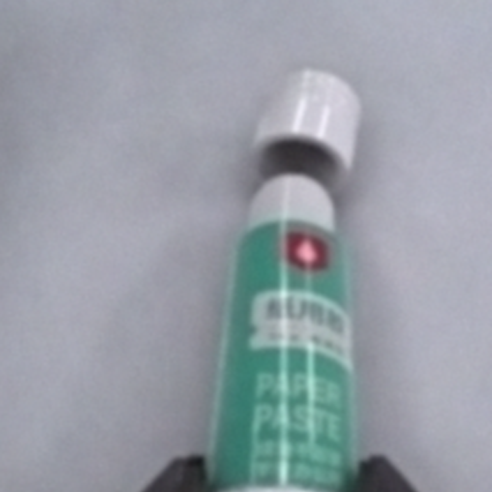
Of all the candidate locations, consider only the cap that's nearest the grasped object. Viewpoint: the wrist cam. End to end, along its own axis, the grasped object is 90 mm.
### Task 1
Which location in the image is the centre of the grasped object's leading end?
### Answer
(292, 203)
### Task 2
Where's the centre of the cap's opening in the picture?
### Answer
(298, 169)
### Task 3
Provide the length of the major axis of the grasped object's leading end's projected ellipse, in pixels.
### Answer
73 px
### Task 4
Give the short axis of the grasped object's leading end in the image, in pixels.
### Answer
55 px
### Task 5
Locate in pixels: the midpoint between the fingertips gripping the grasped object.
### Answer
(280, 485)
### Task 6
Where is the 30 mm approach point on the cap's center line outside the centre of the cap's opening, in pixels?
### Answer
(273, 268)
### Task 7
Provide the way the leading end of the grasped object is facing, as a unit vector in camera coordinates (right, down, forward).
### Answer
[0.06, -0.73, 0.68]
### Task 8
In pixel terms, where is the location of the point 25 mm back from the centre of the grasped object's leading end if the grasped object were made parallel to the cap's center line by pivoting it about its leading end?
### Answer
(270, 290)
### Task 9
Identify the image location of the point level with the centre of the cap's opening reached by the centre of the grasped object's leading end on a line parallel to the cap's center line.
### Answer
(299, 172)
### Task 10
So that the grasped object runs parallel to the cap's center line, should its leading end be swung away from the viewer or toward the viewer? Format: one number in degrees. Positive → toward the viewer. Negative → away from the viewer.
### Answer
+11
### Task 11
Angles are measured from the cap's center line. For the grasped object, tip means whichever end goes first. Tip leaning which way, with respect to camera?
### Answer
Away from the camera.
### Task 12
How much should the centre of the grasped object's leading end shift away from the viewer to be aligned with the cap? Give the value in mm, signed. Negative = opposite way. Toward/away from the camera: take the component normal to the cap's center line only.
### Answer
-1.0
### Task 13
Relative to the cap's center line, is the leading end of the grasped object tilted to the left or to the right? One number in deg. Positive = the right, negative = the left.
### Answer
-8
